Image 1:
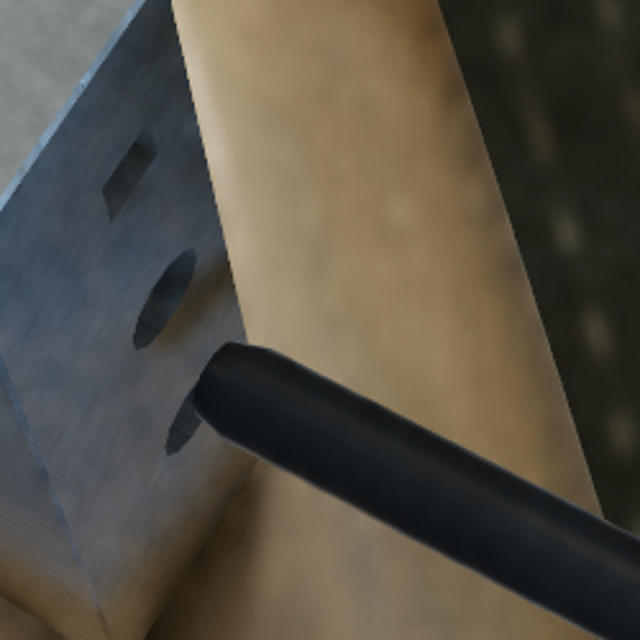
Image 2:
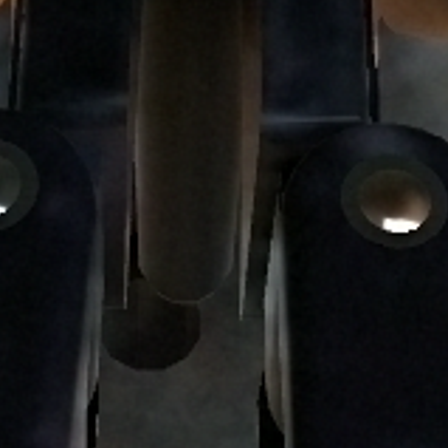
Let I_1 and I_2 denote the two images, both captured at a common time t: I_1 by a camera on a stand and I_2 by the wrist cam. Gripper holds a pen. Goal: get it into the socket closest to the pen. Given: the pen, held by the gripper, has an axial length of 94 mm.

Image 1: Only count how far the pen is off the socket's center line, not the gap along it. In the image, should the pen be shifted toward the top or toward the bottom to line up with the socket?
Toward the top

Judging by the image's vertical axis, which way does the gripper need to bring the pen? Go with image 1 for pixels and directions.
Up

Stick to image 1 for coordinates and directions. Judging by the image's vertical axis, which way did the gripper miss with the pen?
Down

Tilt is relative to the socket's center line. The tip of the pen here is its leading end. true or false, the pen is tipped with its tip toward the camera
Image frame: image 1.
false

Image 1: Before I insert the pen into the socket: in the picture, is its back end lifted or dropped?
Lifted

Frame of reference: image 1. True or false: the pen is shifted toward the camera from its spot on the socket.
False

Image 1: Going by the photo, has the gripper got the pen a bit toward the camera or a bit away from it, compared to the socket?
A bit away from the camera, 1 mm.

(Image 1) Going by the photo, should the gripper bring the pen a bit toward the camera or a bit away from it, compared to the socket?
A bit toward the camera, 1 mm.
